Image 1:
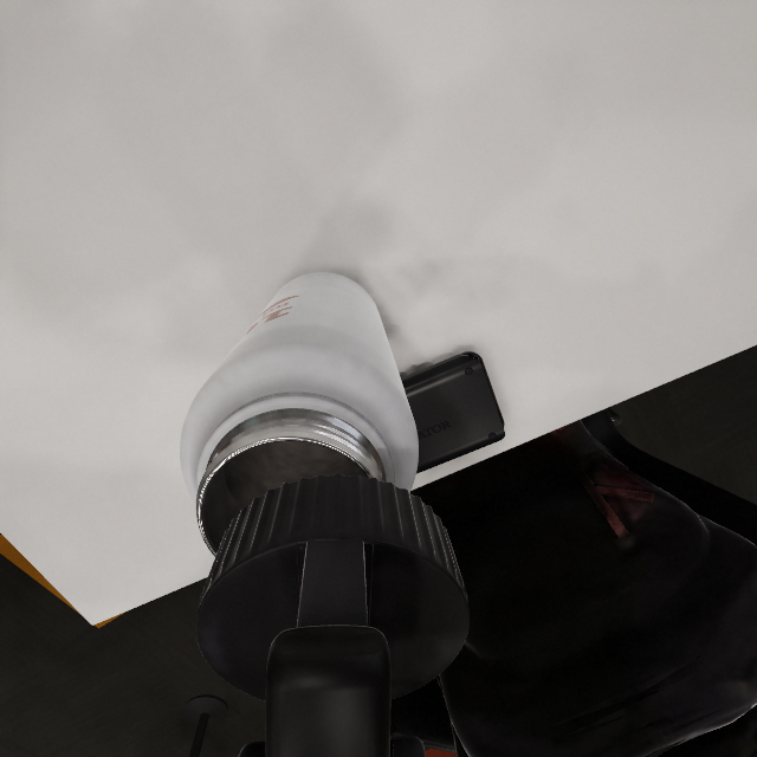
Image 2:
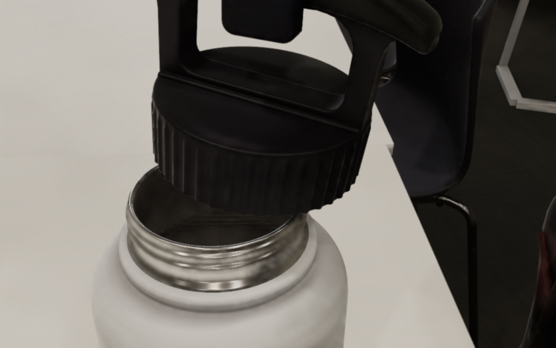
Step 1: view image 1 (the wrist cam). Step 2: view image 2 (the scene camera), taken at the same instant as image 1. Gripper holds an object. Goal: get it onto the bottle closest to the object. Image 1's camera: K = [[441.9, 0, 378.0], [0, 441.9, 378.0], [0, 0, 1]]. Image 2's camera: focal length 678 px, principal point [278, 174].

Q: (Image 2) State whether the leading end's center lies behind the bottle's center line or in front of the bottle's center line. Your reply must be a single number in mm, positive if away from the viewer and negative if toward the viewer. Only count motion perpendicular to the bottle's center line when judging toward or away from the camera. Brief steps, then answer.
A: Image 2: leading end at [257, 152], bottle at [216, 193]
Image 1: leading end at [337, 563], bottle at [292, 519]
Let g be the gap along the axis, d the offset away from image 2's camera, and s the offset to the right in image 2
s ≈ 13.7 mm
In image 2 it looks 12.8 mm out along the axis: 0.83 g + 0.56 d - 0.02 s = 12.8
In image 1 it looks 10.9 mm out along the axis: 0.62 g - 0.44 d + 0.64 s = 10.9
Solving: g = 9.8 mm, d = 8.9 mm
Answer: 8.9

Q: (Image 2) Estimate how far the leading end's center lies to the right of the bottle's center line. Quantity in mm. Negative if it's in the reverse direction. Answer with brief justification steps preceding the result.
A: Leading end at [257, 152], bottle at [216, 193]
Gap along the axis ≈ 9.7 mm
Pushed straight on, it lands at [257, 177]
Its miss has a component of 41.1 px to the right
Scale that way ≈ 3.01 px/mm
Offset = 41.1 / 3.01 = 13.7 mm
Answer: 13.7

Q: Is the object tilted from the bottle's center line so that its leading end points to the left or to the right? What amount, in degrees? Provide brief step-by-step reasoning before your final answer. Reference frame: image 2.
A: Leading end at [257, 152]
30 mm back along its center line: [266, 71]
If it were straight, that would be at [256, 68]
The difference has a component of 9.7 px to the right
At about 3.26 px/mm, that's 9.7 / 3.26 = 3.0 mm
Its rear end leans asin(3.0 / 30) = 6° that way, so its leading end points to the left
Answer: Left, 6 deg

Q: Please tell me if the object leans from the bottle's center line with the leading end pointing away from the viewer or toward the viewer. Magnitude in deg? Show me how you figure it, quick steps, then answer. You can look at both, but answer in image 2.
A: If it were straight, the object would be seen about 59° from end-on
It's seen about 57° from end-on
Its rear end leans 59 - 57 = 2° toward the viewer, so its leading end points away from the viewer
Answer: Away, 2 deg

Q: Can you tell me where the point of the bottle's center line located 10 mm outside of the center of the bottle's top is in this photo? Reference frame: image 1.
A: [288, 541]

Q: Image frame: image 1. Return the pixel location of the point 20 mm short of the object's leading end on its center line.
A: [336, 628]

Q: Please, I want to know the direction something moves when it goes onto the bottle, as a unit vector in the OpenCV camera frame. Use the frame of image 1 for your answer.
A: [-0.07, -0.35, 0.93]

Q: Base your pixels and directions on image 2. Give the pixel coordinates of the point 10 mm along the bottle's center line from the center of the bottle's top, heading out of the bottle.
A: [215, 167]

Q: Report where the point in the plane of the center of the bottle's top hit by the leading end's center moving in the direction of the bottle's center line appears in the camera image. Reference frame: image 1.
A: [337, 540]

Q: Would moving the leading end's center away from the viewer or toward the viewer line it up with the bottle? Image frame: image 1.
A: Toward

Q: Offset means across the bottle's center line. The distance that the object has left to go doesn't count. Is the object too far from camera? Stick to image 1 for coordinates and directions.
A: Yes
